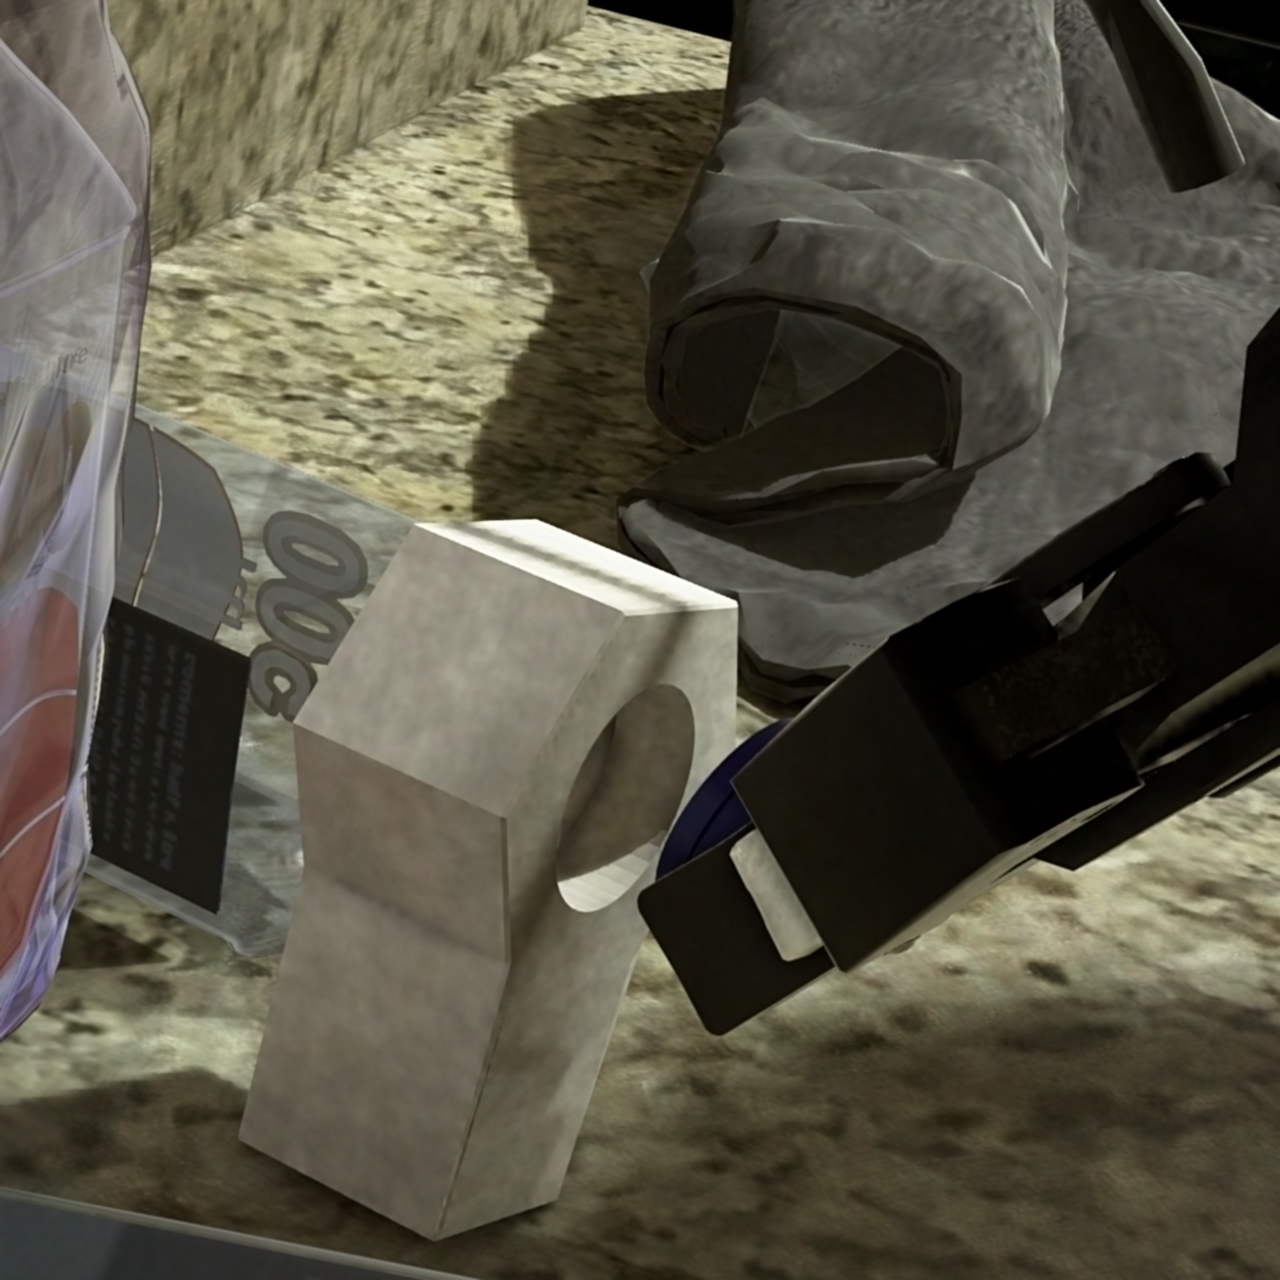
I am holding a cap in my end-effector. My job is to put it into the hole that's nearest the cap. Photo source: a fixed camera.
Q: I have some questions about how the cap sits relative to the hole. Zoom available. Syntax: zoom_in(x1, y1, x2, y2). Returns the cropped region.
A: zoom_in(430, 570, 900, 1040)
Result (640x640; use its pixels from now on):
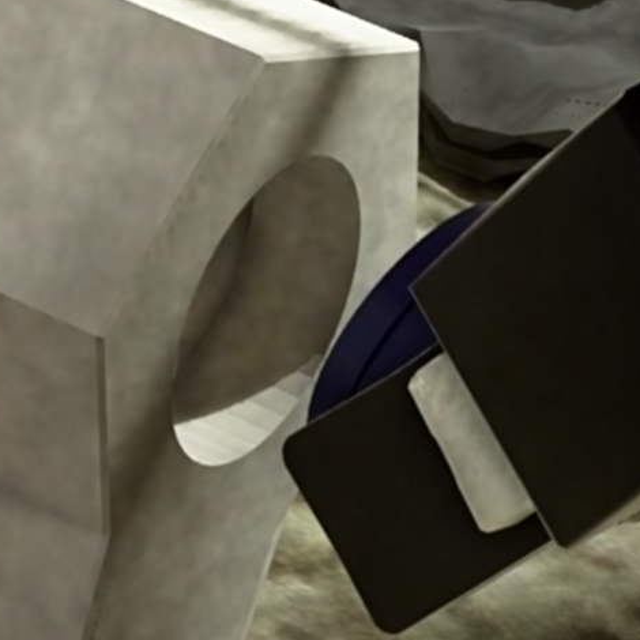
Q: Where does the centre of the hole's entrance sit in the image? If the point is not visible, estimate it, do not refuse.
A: (268, 310)
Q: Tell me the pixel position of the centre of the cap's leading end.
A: (415, 329)
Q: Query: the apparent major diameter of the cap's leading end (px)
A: 313 px
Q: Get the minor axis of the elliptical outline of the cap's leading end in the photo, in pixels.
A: 115 px
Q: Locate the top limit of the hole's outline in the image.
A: (335, 158)
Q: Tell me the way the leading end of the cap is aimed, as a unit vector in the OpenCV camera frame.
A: [-0.72, -0.56, 0.41]
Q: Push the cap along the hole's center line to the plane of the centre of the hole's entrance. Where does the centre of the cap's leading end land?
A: (309, 282)
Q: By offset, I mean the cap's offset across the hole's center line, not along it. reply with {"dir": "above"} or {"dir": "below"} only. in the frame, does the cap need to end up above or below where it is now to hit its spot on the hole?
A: {"dir": "below"}
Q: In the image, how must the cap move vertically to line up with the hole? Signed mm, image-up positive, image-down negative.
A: -4.3 mm
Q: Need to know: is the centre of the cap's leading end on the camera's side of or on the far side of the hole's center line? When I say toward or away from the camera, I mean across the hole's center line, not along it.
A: Far side
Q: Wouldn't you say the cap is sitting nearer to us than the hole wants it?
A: No
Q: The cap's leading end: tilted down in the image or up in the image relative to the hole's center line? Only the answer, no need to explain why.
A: Up
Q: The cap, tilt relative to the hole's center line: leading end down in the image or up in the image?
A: Up
